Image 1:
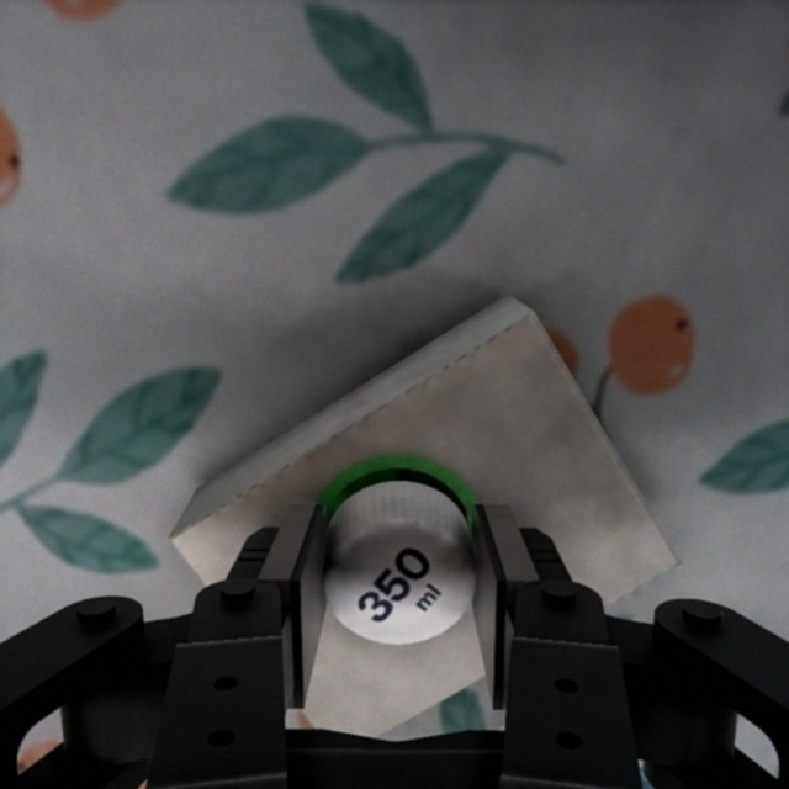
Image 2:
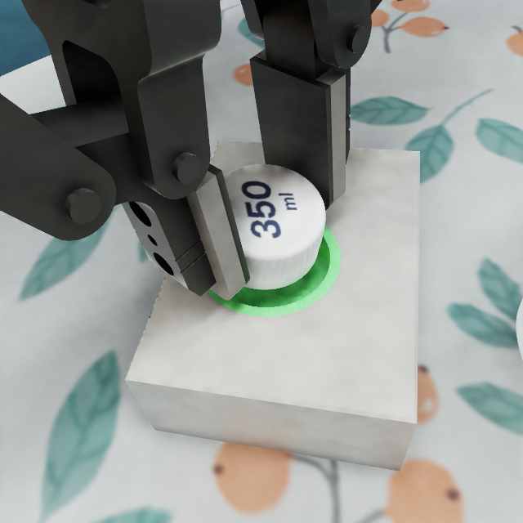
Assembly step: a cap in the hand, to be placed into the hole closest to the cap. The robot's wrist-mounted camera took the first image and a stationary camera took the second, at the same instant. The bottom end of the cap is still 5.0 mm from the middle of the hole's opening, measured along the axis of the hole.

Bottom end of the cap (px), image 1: [397, 542]
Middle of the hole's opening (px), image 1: [396, 541]
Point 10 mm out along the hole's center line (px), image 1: [398, 561]
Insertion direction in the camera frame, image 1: [-0.04, -0.24, 0.97]
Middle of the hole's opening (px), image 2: [269, 257]
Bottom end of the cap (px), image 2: [262, 241]
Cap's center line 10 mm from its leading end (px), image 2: [264, 218]
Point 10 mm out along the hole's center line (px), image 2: [266, 232]
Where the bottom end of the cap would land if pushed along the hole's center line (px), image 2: [264, 253]
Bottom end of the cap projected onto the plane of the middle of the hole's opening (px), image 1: [396, 532]
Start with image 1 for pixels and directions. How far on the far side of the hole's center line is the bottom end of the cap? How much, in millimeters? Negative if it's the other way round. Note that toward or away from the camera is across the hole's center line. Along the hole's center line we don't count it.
-2
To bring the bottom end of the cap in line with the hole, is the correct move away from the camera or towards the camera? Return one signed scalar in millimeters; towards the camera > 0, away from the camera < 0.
-2
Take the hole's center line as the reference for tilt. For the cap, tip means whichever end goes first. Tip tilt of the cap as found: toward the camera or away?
As found, the tip is tilted 11° toward the camera.
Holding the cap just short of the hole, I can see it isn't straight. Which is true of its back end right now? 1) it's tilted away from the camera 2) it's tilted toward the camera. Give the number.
1
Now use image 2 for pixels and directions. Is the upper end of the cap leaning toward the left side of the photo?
No
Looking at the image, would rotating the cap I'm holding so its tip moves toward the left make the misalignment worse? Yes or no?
Yes
